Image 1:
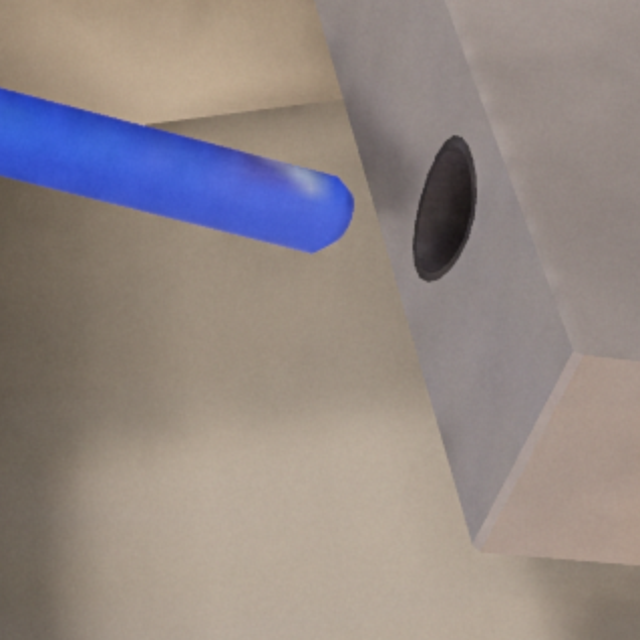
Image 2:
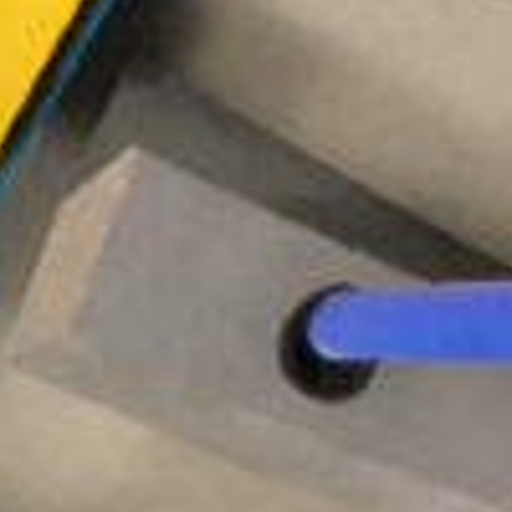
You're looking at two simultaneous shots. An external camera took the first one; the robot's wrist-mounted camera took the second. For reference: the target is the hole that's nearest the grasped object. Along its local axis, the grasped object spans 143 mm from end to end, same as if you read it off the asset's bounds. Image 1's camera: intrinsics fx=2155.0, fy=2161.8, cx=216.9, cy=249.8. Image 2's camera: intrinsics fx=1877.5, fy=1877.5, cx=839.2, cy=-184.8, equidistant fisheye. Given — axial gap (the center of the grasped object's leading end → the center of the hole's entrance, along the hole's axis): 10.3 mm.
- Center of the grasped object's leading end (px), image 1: x=345, y=221
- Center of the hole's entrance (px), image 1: x=443, y=214
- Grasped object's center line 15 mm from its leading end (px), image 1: x=180, y=179
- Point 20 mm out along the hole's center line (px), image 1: x=226, y=186
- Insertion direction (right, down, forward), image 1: [0.95, 0.11, 0.28]
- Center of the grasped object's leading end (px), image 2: x=330, y=325
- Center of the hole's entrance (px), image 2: x=332, y=340
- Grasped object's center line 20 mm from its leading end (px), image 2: x=406, y=323
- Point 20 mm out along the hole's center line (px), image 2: x=401, y=318
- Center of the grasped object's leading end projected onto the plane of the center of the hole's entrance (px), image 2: x=297, y=336
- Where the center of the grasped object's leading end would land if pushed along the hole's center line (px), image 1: x=457, y=235
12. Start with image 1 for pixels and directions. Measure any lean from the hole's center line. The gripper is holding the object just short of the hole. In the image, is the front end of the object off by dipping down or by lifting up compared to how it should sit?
down
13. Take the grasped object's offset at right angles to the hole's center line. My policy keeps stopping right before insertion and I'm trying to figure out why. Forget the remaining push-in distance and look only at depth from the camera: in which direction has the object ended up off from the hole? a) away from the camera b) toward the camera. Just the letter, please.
b
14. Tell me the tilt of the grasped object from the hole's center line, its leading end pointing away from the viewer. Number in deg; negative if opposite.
+1
